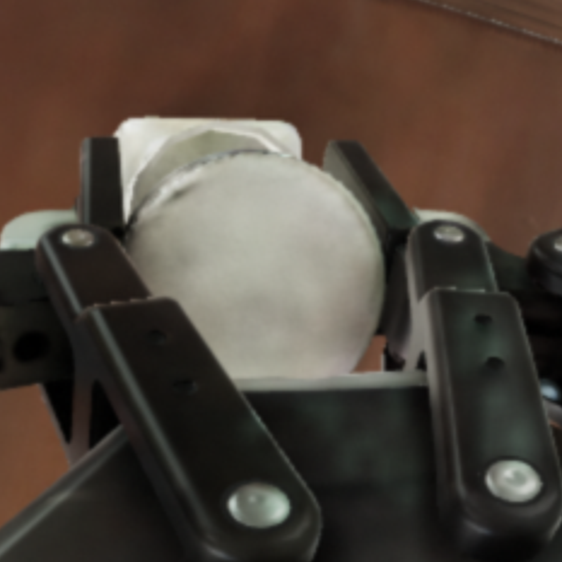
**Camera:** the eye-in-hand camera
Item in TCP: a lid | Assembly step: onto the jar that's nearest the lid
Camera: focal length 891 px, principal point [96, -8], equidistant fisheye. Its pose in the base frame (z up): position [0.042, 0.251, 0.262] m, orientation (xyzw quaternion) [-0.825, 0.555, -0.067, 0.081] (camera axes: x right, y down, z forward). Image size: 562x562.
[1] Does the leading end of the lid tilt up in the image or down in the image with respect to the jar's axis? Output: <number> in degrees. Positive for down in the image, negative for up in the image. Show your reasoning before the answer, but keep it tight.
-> Leading end at [245, 283]
10 mm back along its center line: [256, 291]
If it were straight, that would be at [257, 290]
The difference has a component of 0.8 px down in the image
At about 6.38 px/mm, that's 0.8 / 6.38 = 0.1 mm
Its tail end leans asin(0.1 / 10) = 1° that way, so its leading end points up in the image
Answer: -1
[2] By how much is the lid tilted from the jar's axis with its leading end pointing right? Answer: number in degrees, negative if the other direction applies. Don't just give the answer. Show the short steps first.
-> Leading end at [245, 283]
10 mm back along its center line: [256, 291]
If it were straight, that would be at [257, 290]
The difference has a component of 0.6 px left
At about 6.39 px/mm, that's 0.6 / 6.39 = 0.1 mm
Its tail end leans asin(0.1 / 10) = 1° that way, so its leading end points right
Answer: 1
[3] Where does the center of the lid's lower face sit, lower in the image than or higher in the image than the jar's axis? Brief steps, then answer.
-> Leading end at [245, 283], jar at [224, 218]
Gap along the axis ≈ 28.1 mm
Pushed straight on, it lands at [218, 267]
Its miss has a component of 48.4 px down in the image
Scale that way ≈ 5.06 px/mm
Offset = 48.4 / 5.06 = 9.6 mm
Answer: Lower
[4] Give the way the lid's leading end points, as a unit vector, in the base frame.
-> [0.01, 0.00, -1.00]
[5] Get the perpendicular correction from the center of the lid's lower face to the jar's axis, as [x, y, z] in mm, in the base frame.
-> [9.3, 2.5, 0.0]
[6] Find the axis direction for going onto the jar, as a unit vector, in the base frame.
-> [0.00, 0.00, -1.00]
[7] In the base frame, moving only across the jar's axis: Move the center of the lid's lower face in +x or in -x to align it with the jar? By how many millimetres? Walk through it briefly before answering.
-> Move right ≈ 1.1 mm, along [0.37, -0.93, 0.00]
Move down in the image ≈ -9.6 mm, along [-0.93, -0.37, 0.00]
x: 1.1 × 0.37 + -9.6 × -0.93 = 9.3 mm
Answer: +x, 9.3 mm
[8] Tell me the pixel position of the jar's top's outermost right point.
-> [318, 215]
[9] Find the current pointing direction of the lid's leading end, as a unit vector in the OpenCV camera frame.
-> [-0.01, 0.20, 0.98]
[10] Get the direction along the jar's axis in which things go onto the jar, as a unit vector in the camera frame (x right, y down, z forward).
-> [-0.02, 0.21, 0.98]
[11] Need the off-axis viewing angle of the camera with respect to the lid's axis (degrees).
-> 13 degrees
